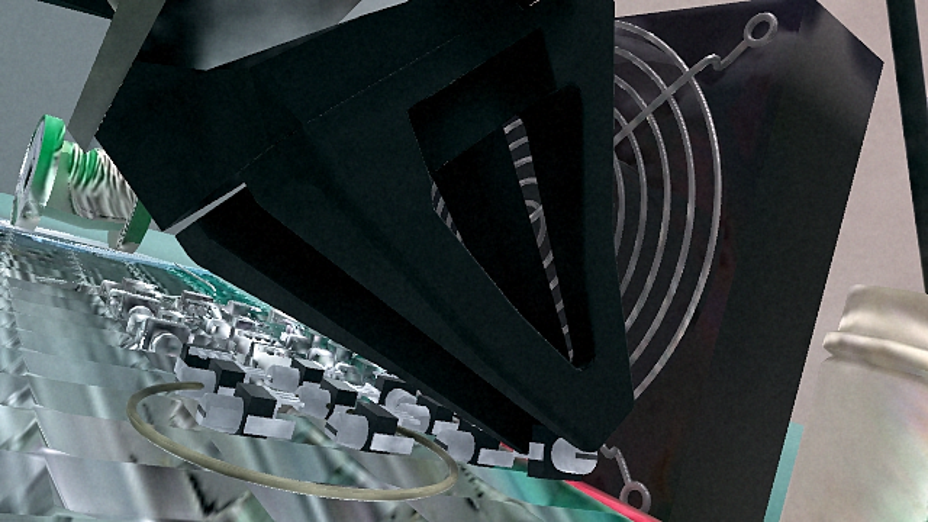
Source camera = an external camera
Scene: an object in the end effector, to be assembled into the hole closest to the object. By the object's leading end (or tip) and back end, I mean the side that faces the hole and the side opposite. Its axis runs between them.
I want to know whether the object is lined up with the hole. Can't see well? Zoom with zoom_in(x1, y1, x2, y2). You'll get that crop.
zoom_in(390, 222, 690, 522)
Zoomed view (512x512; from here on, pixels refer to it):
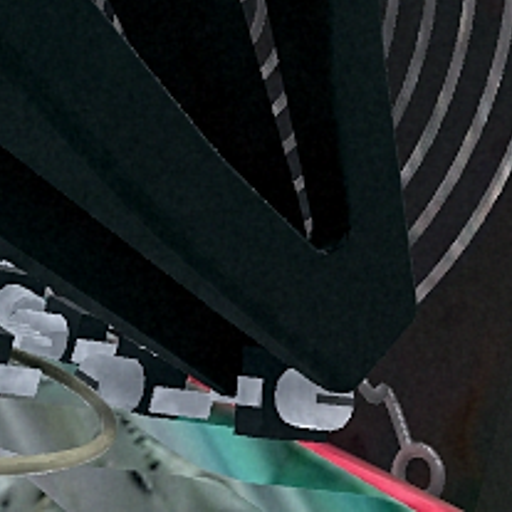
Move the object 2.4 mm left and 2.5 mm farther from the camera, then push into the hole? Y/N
No. That move goes the wrong way. Tilt the object's back end 11° right and 10° closer to the camera, pivoting on its leading end. Shift the object 2.4 mm left and 2.5 mm closer to the camera. Then guide it straight in.
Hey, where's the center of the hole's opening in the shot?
(252, 456)
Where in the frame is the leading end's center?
(280, 438)
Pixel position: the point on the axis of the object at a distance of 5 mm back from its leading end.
(283, 392)
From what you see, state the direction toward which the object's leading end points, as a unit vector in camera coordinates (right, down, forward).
[-0.10, 0.97, -0.22]
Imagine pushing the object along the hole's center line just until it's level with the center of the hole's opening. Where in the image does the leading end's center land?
(274, 457)
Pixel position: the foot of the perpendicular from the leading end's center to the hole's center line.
(257, 437)
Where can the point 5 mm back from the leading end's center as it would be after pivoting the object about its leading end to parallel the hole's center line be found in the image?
(291, 395)
